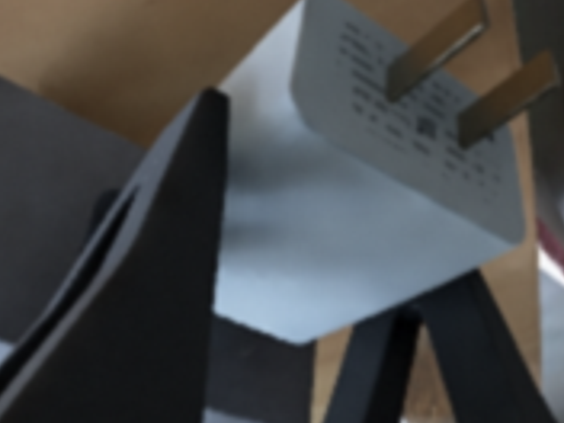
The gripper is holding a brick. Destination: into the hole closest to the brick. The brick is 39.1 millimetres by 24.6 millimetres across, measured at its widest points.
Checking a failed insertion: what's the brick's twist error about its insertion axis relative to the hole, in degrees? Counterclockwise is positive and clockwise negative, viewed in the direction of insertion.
-3°
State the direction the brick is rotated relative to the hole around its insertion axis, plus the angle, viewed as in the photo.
clockwise, 3°
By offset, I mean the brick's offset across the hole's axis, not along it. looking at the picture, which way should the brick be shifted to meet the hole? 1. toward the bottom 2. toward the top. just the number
2
